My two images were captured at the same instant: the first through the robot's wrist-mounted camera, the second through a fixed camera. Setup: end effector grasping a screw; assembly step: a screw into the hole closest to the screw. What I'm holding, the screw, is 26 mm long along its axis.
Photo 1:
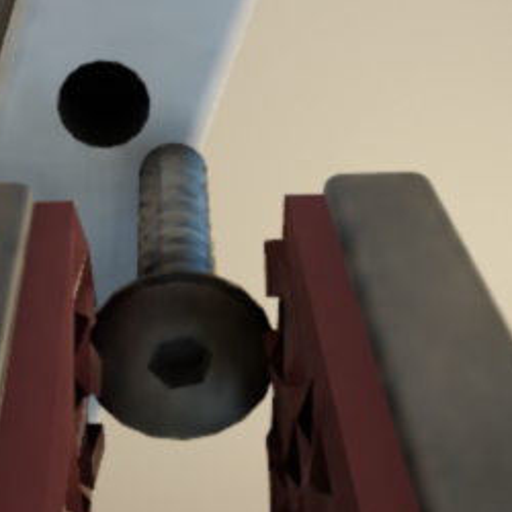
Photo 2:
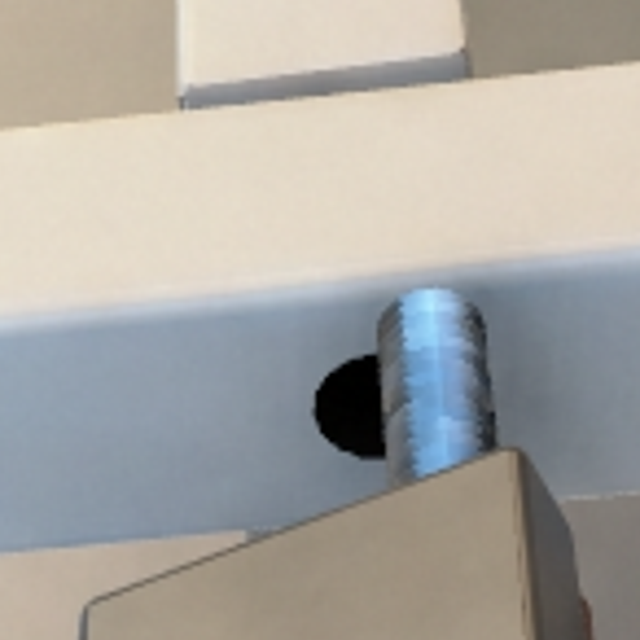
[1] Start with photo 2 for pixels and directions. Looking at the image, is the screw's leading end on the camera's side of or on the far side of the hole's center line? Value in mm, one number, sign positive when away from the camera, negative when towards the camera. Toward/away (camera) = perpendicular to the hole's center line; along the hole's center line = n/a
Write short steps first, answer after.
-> Photo 2: leading end at (430, 322), hole at (383, 406)
Photo 1: leading end at (173, 171), hole at (103, 104)
Let g be the gap along the axis, d the offset away from photo 2's camera, and s the offset to the right in photo 2
s ≈ 2.4 mm
In photo 2 it looks -3.5 mm out along the axis: 0.64 g + 0.77 d - 0.01 s = -3.5
In photo 1 it looks 5.1 mm across the axis (right is positive): -0.97 d - 0.26 s = 5.1
Solving: g = 1.7 mm, d = -5.9 mm
=> -5.9
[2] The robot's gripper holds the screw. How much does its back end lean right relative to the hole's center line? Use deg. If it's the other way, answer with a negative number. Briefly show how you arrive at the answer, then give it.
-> Leading end at (430, 322)
10 mm back along its center line: (444, 472)
If it were straight, that would be at (445, 471)
The difference has a component of 0.9 px left
At about 23.96 px/mm, that's 0.9 / 23.96 = 0.0 mm
Its back end leans asin(0.0 / 10) = 0° that way
=> 0
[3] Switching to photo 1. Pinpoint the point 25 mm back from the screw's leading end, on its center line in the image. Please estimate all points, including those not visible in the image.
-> (180, 354)
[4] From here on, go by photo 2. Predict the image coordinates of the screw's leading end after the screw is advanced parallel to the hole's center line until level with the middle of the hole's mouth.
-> (427, 299)
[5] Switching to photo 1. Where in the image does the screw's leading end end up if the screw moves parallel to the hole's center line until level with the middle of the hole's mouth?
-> (172, 162)
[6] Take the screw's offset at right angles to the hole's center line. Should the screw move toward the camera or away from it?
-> toward
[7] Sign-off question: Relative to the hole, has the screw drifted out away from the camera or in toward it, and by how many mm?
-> Out away from the camera, 4.3 mm
